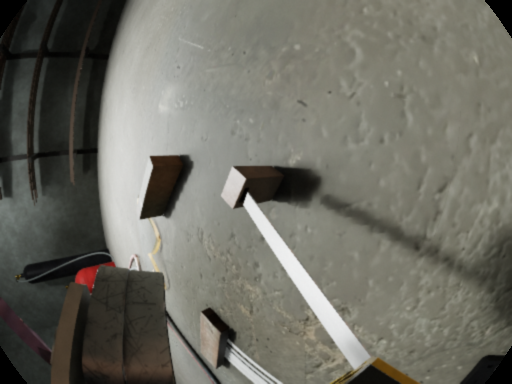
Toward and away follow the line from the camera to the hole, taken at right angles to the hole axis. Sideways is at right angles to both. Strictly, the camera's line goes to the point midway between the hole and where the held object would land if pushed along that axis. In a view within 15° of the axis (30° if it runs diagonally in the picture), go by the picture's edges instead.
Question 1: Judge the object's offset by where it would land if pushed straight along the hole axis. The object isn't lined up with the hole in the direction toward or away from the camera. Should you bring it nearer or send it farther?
Farther
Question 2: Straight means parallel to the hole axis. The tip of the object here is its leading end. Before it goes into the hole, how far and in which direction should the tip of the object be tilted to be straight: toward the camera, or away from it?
24° toward the camera
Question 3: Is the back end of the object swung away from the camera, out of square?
No
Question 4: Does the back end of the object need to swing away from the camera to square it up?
Yes
